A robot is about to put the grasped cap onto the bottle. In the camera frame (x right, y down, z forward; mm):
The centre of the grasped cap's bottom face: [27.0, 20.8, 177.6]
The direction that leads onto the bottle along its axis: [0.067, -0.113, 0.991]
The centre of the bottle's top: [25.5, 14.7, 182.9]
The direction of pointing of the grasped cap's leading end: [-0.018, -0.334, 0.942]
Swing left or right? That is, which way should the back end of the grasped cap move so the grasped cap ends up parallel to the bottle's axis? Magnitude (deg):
Left, 5°

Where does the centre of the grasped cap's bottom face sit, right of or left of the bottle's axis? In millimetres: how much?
Right, 1.9 mm

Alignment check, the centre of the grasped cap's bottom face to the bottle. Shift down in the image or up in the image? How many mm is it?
Up, 5.4 mm

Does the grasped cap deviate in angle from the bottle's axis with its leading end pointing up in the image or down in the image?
Up
